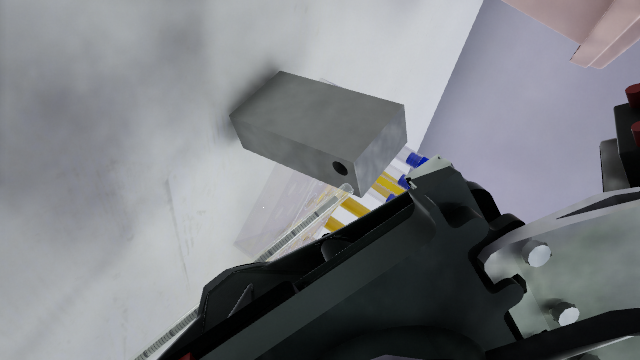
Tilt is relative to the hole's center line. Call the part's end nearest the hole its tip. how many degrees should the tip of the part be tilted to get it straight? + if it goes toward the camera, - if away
-18.8°
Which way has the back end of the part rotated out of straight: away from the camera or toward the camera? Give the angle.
Away from the camera, 18.8°
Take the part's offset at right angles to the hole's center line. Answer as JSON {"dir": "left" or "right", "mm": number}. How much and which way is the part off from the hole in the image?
{"dir": "right", "mm": 9}
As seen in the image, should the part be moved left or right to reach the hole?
Left
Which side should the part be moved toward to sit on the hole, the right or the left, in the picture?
left
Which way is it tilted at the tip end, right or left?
right
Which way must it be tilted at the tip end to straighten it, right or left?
left
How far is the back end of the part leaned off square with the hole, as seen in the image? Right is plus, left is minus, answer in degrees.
-9.9°
